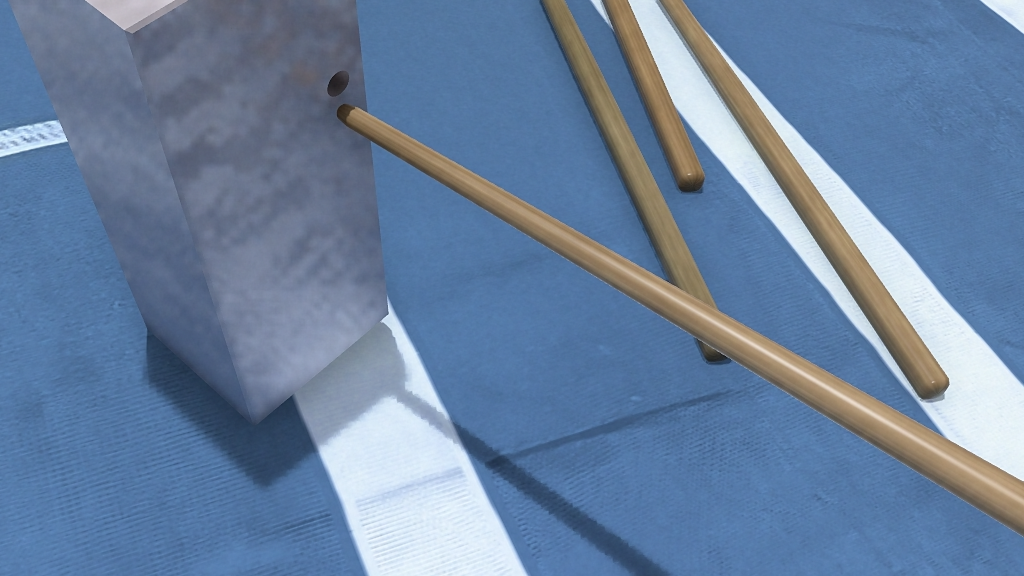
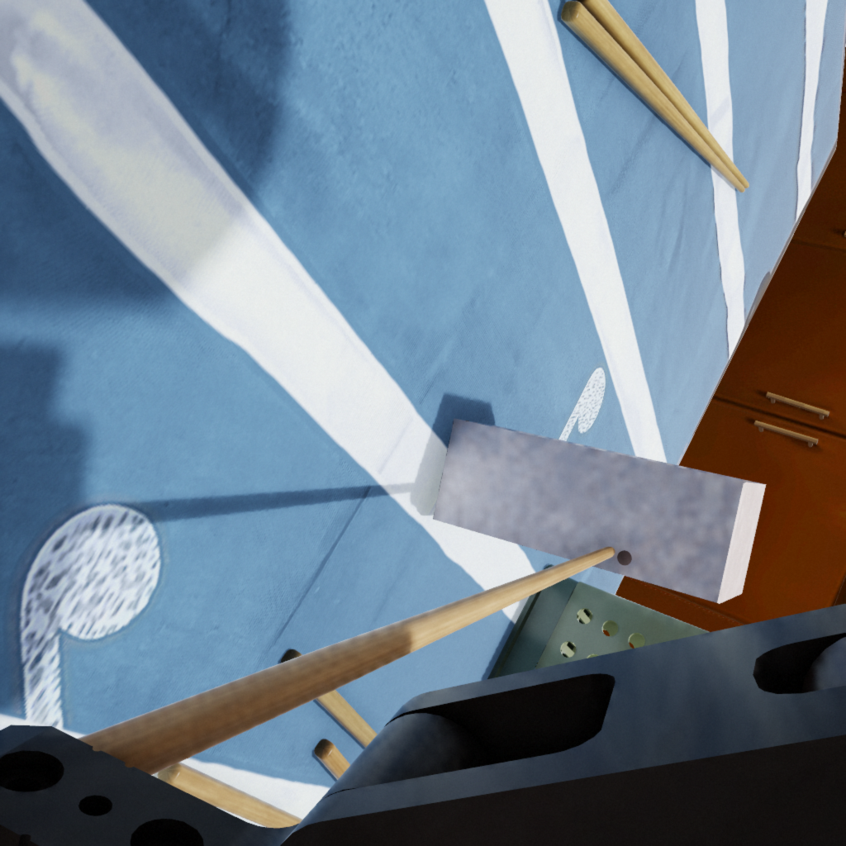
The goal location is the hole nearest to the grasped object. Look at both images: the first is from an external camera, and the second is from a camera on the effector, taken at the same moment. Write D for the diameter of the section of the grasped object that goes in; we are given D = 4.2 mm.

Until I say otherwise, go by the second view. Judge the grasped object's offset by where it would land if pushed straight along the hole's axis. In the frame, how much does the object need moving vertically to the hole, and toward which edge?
3.0 mm, toward the bottom edge
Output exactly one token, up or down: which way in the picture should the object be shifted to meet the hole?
down
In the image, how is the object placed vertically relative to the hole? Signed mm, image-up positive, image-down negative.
+3.0 mm
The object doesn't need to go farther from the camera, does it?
No, it doesn't.
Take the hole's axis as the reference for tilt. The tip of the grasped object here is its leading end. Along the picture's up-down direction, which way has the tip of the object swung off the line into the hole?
Upward
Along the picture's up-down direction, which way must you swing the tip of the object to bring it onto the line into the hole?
Downward
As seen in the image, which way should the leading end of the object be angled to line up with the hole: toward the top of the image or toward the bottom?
bottom
